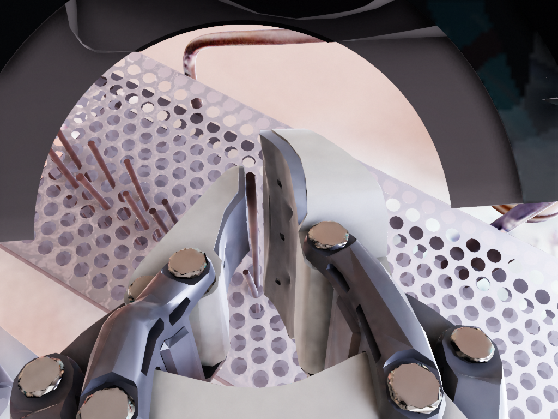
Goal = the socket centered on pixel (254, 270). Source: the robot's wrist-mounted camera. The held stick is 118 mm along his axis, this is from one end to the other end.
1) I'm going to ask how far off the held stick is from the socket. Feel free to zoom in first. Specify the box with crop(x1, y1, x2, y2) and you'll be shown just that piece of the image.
crop(200, 260, 300, 360)
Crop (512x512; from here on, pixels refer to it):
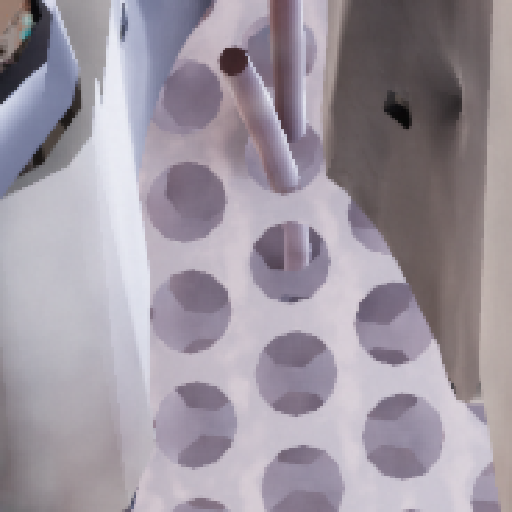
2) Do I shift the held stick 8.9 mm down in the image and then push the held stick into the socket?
Not yet. That move goes the wrong way. Move the held stick 8.9 mm up in the image. Then guide it straight in.
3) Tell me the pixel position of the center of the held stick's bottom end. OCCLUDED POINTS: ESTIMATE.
(290,126)
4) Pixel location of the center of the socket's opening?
(278,51)
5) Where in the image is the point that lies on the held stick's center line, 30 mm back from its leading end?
(285,39)
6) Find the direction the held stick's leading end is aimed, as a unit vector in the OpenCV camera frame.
[-0.03, 0.40, 0.91]
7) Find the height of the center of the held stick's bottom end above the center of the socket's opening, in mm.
4.1 mm
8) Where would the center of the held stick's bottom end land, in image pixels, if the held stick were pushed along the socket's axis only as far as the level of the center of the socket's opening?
(291,136)
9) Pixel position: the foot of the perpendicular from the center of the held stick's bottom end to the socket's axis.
(277,39)
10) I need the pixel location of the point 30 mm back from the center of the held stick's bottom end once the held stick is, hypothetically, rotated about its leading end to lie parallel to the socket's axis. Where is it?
(287,41)
